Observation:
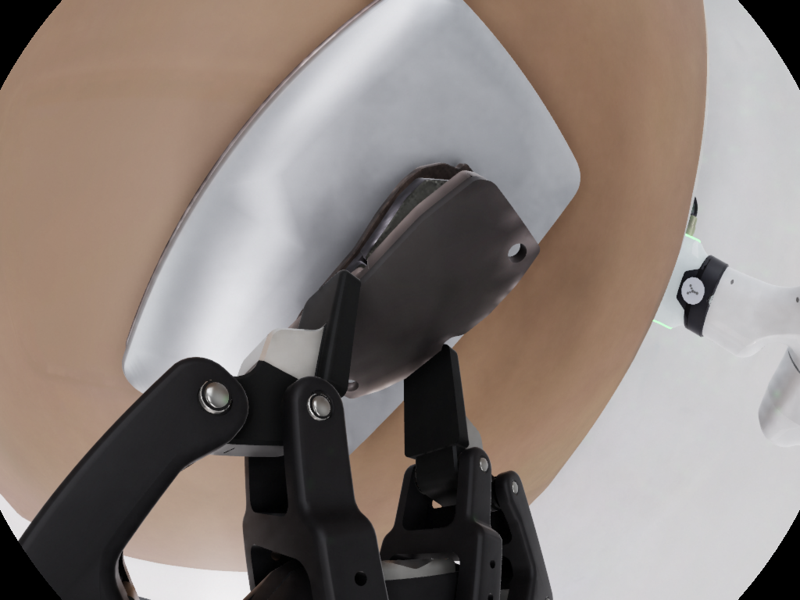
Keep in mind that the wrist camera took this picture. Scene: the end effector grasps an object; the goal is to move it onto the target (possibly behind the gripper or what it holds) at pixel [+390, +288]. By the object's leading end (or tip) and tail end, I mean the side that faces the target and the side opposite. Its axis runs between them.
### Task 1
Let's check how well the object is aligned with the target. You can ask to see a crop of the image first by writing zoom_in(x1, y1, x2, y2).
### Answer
zoom_in(170, 60, 640, 530)
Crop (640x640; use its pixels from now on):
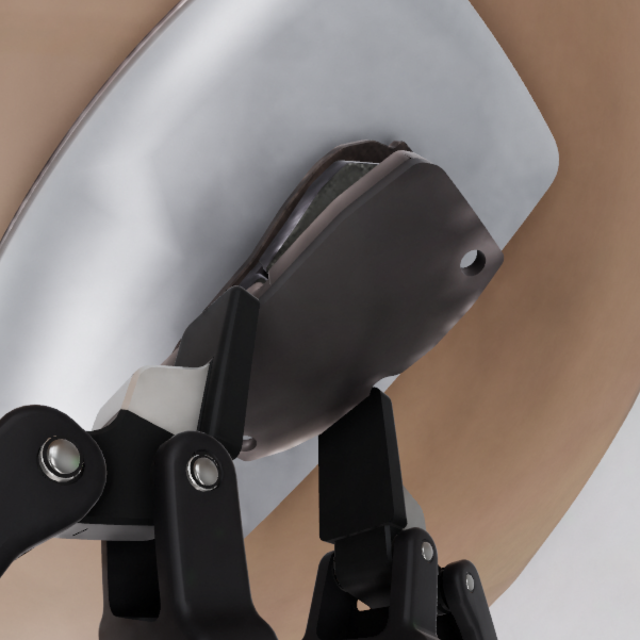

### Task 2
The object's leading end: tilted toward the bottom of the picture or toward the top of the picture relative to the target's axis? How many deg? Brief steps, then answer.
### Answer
Leading end at (298, 297)
10 mm back along its center line: (303, 319)
If it were straight, that would be at (312, 313)
The difference has a component of 5.5 px toward the bottom of the picture
At about 4.04 px/mm, that's 5.5 / 4.04 = 1.4 mm
Its tail end leans asin(1.4 / 10) = 8° that way, so its leading end points toward the top of the picture
Final answer: 8° up

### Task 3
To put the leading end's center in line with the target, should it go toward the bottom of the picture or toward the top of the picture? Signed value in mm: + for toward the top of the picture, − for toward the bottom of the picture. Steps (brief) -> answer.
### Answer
Leading end at (298, 297), target at (299, 310)
Gap along the axis ≈ 11.5 mm
Pushed straight on, it lands at (284, 282)
Its miss has a component of 30.2 px toward the top of the picture
Scale that way ≈ 3.38 px/mm
Offset = 30.2 / 3.38 = 8.9 mm
Final answer: -8.9
